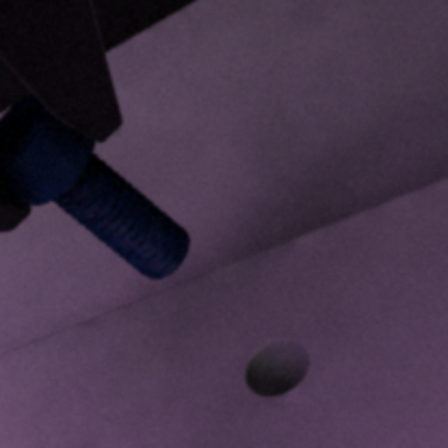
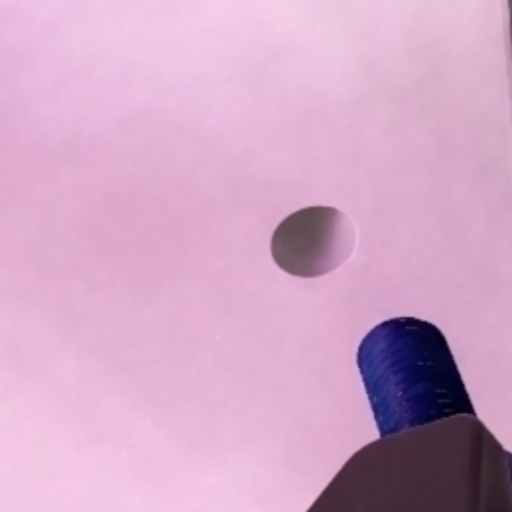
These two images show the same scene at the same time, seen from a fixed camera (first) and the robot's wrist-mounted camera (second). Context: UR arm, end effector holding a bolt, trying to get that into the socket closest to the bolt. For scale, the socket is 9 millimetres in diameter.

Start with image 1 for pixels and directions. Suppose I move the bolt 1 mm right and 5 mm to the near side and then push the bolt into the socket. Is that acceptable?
No. Swing the bolt's tail end 7° right, pivoting on its leading end. Then make that move, and slide it straight in.
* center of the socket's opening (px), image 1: (276, 366)
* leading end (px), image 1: (165, 253)
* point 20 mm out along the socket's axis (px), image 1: (193, 276)
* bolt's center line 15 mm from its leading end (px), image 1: (87, 190)
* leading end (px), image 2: (401, 351)
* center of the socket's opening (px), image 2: (314, 243)
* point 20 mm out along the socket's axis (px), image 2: (359, 371)
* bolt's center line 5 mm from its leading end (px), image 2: (413, 384)
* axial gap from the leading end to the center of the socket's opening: 22 mm
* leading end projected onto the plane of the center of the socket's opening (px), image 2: (347, 211)
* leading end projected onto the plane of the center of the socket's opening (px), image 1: (254, 350)

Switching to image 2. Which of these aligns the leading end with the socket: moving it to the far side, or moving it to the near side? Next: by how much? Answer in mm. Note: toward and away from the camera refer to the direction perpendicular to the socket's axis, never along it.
2 mm to the far side
